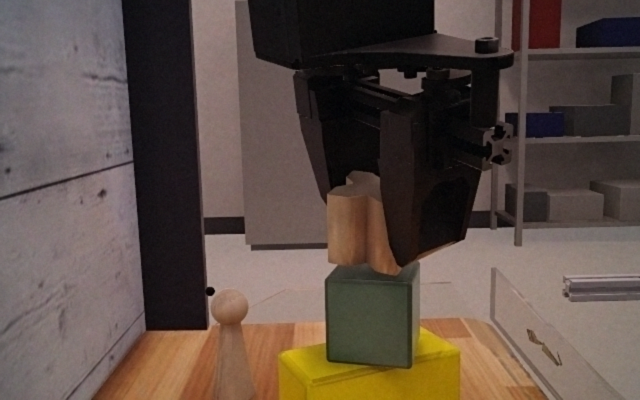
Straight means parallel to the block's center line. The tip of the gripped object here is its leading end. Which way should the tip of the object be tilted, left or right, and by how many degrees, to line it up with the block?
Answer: Right, 1.7 degrees

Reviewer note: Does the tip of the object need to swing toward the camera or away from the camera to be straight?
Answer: The tip needs to swing 13.8° toward the camera.

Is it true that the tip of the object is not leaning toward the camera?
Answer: Yes

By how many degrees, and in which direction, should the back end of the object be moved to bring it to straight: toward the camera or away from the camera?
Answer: 13.8°, away from the camera

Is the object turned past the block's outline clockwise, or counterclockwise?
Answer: clockwise

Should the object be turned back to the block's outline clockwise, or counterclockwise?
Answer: counterclockwise

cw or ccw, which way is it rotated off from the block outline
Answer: cw
